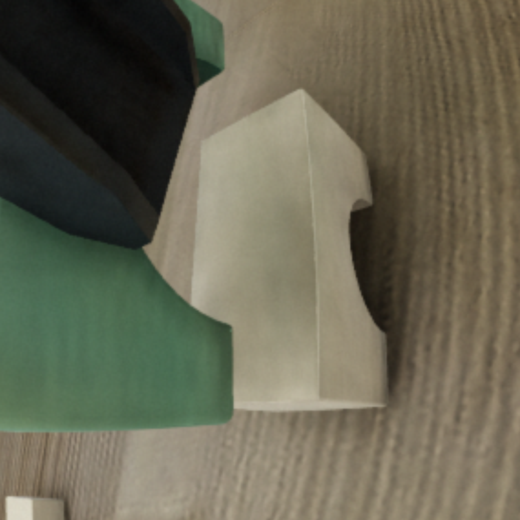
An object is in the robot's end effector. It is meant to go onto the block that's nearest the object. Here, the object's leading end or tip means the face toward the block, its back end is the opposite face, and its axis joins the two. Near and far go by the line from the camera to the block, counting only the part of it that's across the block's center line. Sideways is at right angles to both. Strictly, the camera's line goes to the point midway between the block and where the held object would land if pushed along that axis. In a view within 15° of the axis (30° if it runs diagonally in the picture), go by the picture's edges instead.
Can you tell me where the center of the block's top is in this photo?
x=246, y=237
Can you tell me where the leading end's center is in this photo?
x=158, y=211
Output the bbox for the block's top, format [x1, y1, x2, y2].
[181, 84, 319, 405]
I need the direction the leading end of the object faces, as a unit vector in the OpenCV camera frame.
[0.72, 0.20, 0.67]
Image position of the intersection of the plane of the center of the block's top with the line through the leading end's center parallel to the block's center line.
x=249, y=256
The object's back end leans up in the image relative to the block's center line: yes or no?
No
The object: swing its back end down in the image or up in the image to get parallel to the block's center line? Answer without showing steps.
Up
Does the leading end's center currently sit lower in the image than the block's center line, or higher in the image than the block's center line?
Lower
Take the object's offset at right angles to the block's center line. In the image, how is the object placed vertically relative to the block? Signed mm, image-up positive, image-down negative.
-3.0 mm
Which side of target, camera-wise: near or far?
Near.
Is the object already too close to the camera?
Yes
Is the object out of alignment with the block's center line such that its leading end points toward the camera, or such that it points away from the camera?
Away
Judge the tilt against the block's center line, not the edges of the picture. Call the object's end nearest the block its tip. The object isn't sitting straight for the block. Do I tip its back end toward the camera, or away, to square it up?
Away
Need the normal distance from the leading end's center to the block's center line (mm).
4.3 mm
